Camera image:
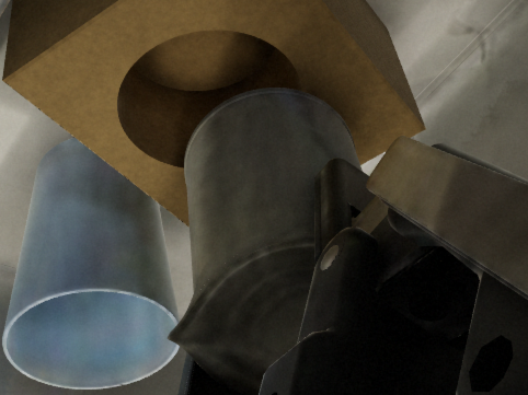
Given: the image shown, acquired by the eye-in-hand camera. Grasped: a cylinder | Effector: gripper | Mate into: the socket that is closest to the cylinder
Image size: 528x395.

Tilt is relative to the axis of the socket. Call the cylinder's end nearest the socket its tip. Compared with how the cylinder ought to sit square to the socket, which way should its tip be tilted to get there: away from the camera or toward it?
Toward it
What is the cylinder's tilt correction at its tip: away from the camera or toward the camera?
The tip needs 13.7° toward the camera.
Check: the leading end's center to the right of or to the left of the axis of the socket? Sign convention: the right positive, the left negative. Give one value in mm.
12.3
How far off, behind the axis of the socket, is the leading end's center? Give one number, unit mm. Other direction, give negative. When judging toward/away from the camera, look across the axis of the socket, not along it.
14.8
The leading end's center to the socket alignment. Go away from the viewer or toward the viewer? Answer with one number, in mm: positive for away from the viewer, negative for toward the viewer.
-14.8
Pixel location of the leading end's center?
(270, 163)
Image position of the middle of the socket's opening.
(210, 104)
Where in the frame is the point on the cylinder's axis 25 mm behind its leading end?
(281, 221)
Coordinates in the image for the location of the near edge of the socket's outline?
(196, 31)
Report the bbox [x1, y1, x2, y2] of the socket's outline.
[117, 30, 301, 169]
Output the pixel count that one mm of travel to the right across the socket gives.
4.0
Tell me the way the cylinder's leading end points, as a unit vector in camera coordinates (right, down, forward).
[-0.10, -0.49, 0.86]
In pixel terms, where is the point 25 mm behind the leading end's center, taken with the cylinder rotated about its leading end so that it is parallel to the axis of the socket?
(284, 239)
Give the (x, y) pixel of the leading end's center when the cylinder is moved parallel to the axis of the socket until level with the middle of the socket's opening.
(265, 138)
